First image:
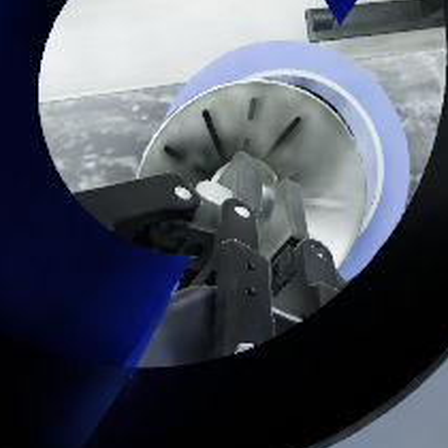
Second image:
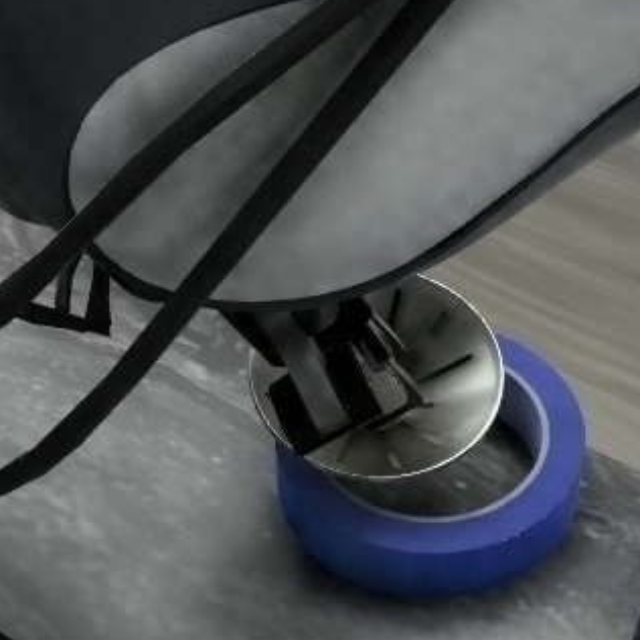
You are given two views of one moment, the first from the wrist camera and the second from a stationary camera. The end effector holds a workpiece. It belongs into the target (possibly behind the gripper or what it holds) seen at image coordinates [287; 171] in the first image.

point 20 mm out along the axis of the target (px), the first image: (297, 173)
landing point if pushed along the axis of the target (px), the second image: (373, 416)
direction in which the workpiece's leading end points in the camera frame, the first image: [-0.24, 0.03, 0.97]
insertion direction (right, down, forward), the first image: [-0.09, 0.11, 0.99]
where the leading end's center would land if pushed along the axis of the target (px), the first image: (241, 192)
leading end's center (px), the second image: (373, 397)
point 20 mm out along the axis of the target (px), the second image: (430, 389)

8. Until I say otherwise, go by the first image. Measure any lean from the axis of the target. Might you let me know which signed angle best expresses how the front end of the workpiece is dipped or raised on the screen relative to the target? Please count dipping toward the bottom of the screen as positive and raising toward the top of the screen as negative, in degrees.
-5°

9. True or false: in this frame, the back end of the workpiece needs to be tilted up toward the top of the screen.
True

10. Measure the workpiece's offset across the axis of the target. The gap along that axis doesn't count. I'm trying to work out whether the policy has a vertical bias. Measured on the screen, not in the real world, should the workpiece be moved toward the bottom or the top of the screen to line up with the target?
Top

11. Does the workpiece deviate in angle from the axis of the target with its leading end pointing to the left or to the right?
left
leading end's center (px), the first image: (244, 194)
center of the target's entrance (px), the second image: (428, 429)
